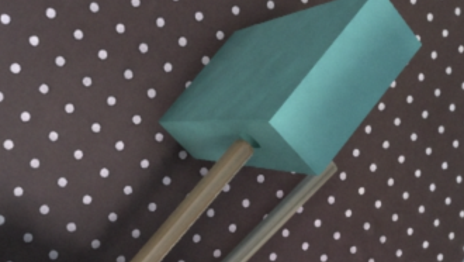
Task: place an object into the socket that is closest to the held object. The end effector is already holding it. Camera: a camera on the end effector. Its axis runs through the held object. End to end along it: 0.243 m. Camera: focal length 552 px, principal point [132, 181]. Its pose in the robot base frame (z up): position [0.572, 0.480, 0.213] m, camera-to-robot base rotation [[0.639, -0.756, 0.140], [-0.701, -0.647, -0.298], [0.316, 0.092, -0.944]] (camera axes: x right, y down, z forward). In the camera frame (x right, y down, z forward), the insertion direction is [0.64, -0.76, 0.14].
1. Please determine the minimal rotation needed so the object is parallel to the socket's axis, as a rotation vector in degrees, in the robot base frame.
[0, 4, 0]

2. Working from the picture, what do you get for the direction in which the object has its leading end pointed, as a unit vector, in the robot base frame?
[1.00, 0.00, 0.07]

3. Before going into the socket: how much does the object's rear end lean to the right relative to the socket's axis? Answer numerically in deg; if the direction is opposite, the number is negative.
-1.6

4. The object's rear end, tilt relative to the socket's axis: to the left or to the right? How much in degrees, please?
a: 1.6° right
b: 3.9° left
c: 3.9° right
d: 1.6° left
d

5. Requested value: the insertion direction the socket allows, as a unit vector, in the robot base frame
[1.00, 0.00, 0.00]

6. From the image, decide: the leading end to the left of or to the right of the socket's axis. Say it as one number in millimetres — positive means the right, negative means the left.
0.0

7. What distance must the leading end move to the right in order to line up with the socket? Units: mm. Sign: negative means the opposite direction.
0.0

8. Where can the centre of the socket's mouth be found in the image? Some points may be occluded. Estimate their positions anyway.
[249, 140]

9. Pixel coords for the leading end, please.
[247, 143]

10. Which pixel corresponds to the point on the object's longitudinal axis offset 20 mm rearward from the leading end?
[203, 193]

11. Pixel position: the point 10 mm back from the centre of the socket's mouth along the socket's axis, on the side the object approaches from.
[229, 165]

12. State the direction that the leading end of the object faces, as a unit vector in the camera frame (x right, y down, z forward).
[0.66, -0.75, 0.07]

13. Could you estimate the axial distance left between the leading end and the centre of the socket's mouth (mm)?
1.9

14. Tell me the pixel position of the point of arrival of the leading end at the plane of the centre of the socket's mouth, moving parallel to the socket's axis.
[251, 138]
